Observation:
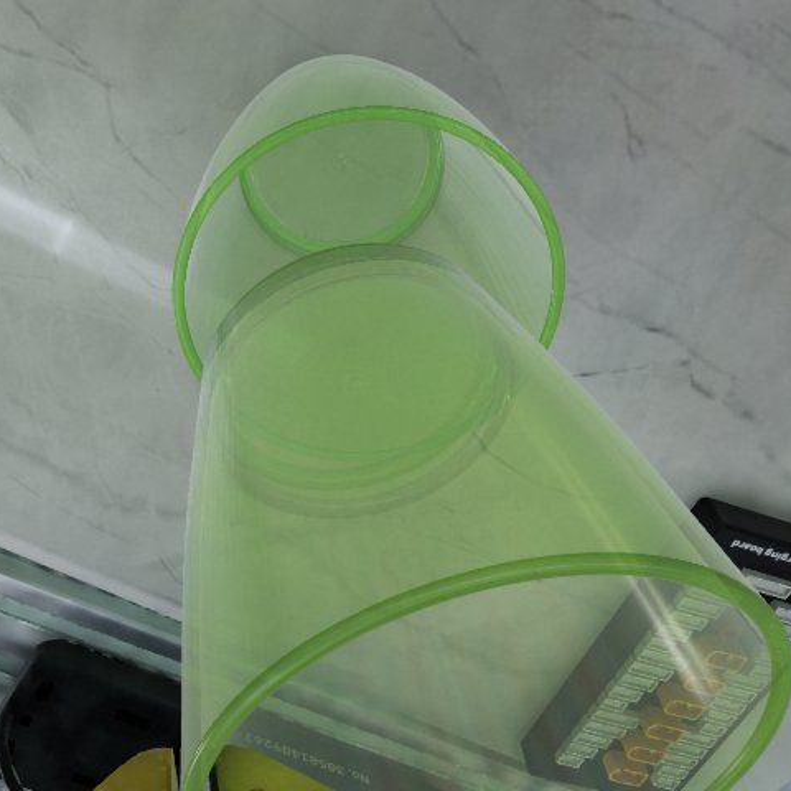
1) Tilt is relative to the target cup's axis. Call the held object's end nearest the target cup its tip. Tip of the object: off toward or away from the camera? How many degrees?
Toward, 8°
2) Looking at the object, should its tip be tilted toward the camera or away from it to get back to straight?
away
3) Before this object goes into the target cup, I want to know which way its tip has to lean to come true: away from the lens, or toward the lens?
Away from the lens
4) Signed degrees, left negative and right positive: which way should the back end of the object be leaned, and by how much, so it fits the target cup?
-7°
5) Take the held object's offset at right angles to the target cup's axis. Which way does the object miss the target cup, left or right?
left
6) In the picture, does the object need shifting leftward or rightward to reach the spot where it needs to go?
It needs shifting rightward.
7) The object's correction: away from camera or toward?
Away from the camera.
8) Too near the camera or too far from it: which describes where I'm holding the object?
Too near the camera.
